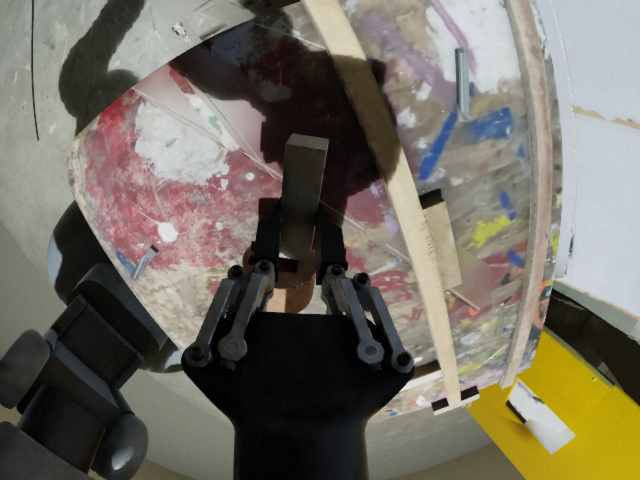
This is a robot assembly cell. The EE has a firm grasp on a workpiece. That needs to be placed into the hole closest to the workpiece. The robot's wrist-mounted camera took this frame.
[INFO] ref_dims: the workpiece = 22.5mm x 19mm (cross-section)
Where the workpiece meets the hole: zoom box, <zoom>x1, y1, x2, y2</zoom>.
<zoom>200, 150, 380, 330</zoom>
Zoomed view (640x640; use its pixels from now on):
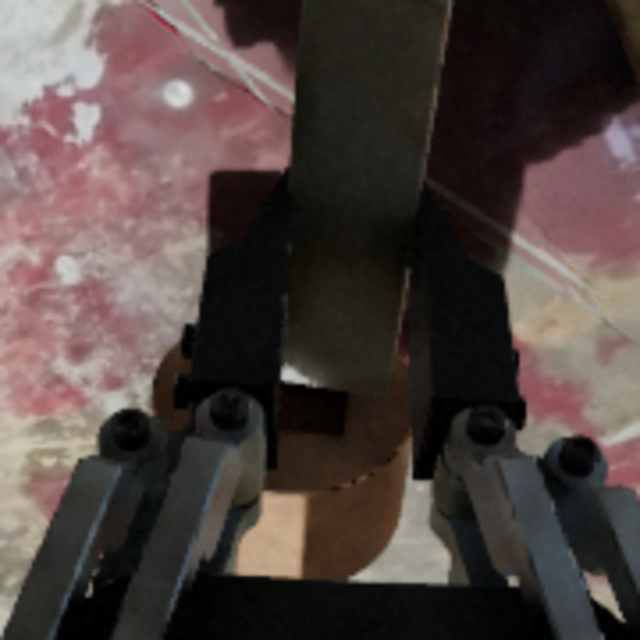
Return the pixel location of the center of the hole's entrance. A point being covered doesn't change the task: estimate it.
(284, 390)
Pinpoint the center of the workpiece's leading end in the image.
(339, 358)
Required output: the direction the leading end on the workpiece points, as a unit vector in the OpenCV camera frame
[-0.13, 0.76, 0.64]
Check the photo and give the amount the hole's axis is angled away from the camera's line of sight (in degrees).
45°
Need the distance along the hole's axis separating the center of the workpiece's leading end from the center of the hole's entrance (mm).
12 mm
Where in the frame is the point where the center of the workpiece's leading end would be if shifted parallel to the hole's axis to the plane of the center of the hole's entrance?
(336, 398)
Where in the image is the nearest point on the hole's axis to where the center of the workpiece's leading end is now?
(286, 350)
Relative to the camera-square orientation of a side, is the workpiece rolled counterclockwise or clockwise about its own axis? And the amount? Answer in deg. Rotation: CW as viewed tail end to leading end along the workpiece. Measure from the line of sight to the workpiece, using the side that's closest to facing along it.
Clockwise, 6°
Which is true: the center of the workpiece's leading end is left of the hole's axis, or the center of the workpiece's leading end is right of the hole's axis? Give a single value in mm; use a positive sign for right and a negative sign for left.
11
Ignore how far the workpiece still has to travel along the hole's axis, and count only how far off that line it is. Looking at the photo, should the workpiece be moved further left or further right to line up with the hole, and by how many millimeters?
Further left, 11 mm
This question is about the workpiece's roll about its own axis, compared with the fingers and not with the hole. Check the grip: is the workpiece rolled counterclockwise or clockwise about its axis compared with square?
Clockwise
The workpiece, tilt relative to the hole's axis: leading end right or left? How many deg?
Left, 1°
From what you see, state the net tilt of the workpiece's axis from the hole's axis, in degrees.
1°
